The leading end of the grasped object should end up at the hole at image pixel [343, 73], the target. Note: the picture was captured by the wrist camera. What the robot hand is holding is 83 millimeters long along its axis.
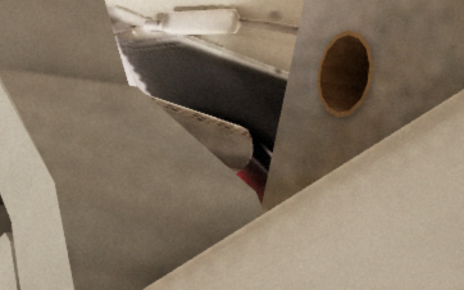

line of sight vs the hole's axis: 56°

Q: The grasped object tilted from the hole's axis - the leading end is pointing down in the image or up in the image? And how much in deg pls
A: down, 9°

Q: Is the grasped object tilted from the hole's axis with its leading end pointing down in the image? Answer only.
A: yes

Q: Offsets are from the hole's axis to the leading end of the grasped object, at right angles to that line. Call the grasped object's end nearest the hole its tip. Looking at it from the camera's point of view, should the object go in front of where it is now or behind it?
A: front

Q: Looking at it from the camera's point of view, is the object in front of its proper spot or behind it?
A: behind
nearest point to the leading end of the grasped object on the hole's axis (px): (260, 61)
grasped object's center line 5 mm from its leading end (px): (215, 143)
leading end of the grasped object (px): (241, 151)

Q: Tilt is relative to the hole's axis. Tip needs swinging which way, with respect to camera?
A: Toward the camera.

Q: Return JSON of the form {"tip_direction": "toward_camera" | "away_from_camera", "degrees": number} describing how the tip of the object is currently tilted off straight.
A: {"tip_direction": "away_from_camera", "degrees": 10}

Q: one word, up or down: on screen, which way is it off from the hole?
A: down

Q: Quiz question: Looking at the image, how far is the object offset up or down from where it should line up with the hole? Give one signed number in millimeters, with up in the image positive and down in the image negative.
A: -14.3 mm
